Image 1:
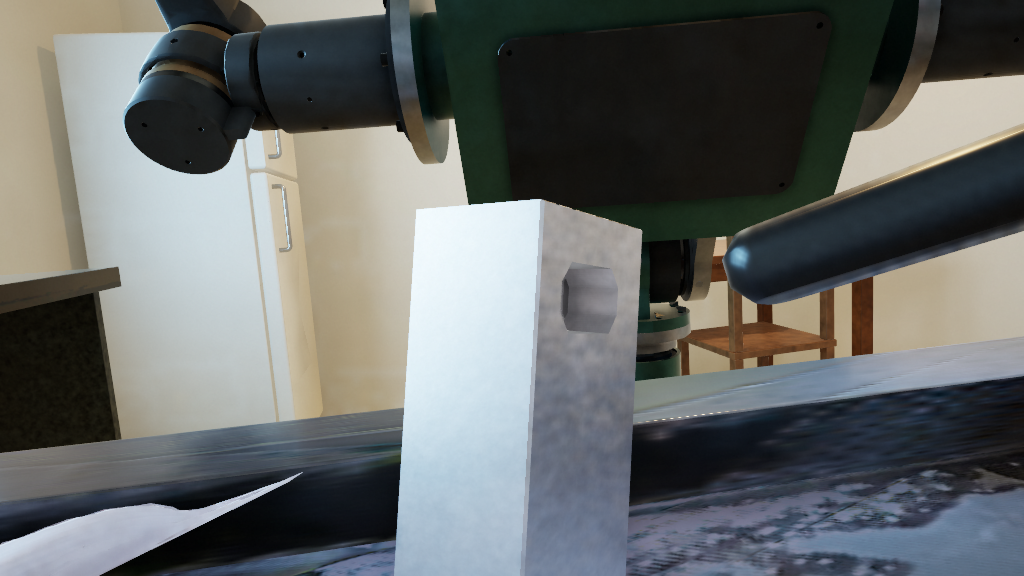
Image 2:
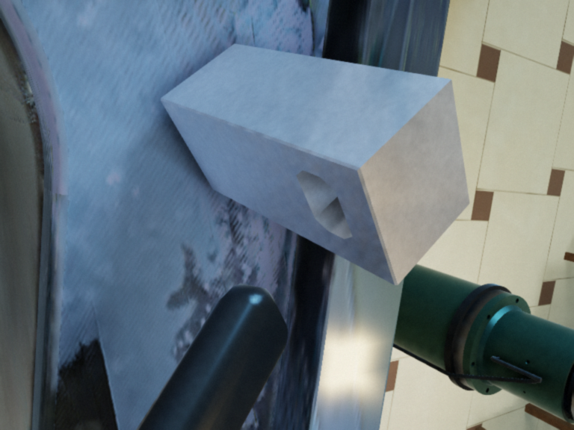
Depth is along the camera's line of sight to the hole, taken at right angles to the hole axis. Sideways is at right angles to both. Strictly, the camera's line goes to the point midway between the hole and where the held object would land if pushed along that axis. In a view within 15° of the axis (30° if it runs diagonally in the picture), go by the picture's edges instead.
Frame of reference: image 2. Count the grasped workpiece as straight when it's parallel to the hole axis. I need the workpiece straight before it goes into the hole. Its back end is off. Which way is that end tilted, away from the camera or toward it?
Toward the camera.
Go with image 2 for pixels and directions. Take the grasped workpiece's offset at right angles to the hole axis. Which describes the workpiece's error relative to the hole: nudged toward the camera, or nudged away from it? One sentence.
It's nudged toward the camera.
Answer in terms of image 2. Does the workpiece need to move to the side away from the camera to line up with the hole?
Yes
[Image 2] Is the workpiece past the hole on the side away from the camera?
No
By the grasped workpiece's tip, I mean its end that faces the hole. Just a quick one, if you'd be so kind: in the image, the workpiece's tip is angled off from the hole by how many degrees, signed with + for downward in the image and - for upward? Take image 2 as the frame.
-12°
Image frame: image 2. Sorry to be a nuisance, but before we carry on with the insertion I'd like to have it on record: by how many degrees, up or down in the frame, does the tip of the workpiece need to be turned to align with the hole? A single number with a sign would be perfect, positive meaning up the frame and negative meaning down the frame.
-12°
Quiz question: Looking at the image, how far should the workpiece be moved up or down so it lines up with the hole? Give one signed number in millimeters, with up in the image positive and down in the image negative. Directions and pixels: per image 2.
+5.5 mm
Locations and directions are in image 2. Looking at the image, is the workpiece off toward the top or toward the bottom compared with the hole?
It's off toward the bottom of the image.
